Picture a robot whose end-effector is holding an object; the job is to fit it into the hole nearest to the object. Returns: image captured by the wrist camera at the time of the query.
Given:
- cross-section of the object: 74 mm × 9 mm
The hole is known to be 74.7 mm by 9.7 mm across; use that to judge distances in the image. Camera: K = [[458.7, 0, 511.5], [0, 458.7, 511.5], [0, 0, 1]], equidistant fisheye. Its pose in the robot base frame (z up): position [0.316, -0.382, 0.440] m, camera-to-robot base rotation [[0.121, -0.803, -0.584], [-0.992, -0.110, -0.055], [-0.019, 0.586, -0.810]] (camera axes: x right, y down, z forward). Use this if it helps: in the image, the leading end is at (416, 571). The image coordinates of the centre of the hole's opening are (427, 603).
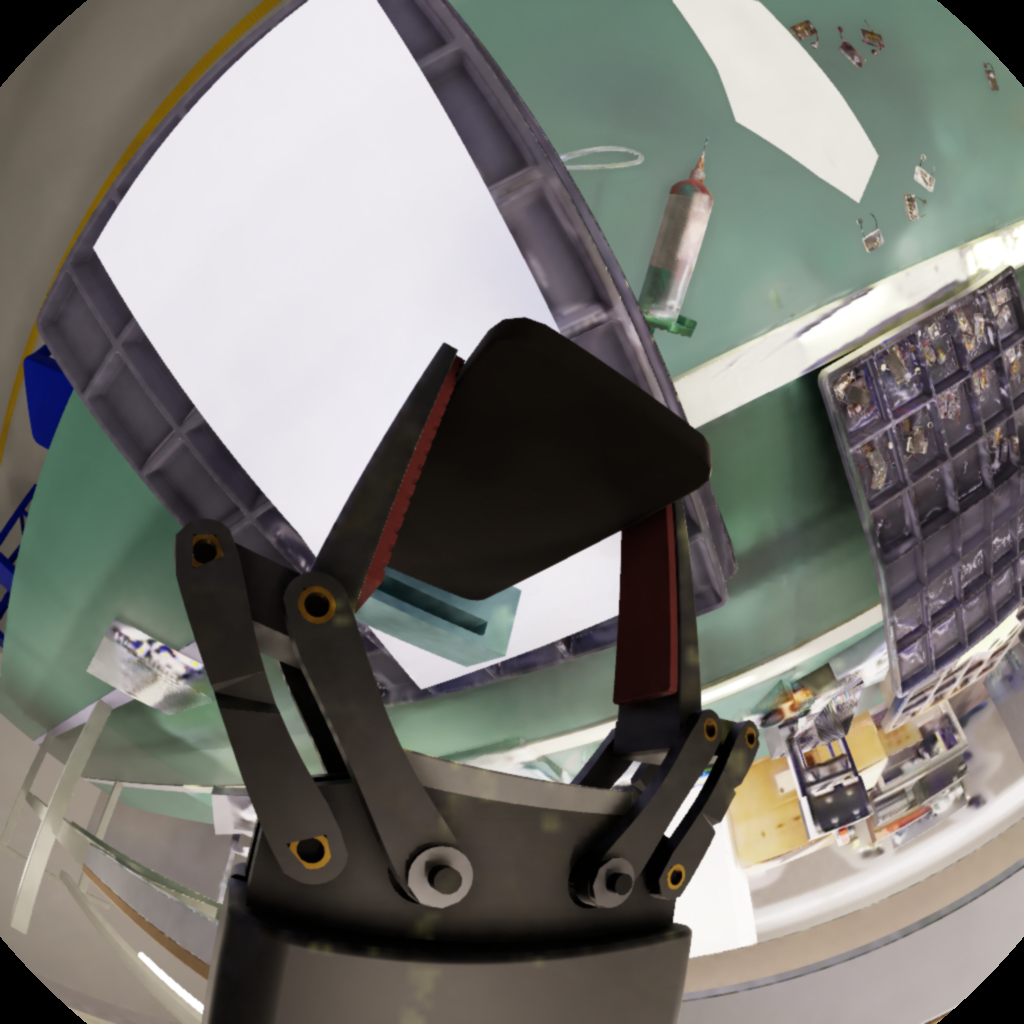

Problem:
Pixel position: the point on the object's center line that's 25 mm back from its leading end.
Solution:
(433, 556)

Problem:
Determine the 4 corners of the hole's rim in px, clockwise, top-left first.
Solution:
(369, 566), (487, 621), (483, 636), (362, 582)

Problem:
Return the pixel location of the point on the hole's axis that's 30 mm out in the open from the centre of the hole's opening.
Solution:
(448, 589)

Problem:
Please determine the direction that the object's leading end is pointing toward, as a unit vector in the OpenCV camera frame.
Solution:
[-0.50, 0.38, 0.78]

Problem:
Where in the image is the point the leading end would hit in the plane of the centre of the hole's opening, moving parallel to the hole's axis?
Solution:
(405, 581)

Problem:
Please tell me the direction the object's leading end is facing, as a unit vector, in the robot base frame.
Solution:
[-0.82, 0.42, -0.40]

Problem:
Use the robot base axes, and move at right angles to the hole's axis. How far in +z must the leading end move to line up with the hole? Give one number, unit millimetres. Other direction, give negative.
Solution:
5.9

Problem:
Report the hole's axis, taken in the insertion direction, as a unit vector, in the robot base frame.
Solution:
[-0.83, 0.41, -0.37]

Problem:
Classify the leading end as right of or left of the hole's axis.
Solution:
Left

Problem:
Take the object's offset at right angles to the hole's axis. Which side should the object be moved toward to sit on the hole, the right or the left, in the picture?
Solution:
right

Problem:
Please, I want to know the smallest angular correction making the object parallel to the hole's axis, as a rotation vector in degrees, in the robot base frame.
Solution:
[1, 1, 0]

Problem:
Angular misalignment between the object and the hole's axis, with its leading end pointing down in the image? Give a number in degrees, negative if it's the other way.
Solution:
-1

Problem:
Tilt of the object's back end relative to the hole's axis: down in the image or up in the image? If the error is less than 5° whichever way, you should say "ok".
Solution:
ok

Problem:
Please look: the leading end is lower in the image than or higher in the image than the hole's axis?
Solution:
Higher

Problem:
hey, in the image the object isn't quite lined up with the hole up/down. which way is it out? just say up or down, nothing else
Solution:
up

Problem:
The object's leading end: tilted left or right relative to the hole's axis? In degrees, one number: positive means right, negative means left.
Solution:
0

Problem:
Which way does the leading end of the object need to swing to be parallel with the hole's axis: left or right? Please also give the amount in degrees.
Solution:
0°

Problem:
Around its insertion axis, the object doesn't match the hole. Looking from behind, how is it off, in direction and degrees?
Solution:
Counter-clockwise by 3°

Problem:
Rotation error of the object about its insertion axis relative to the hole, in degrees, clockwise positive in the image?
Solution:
-3

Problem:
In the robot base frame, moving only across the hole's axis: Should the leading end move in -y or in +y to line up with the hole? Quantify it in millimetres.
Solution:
13.3 mm -y
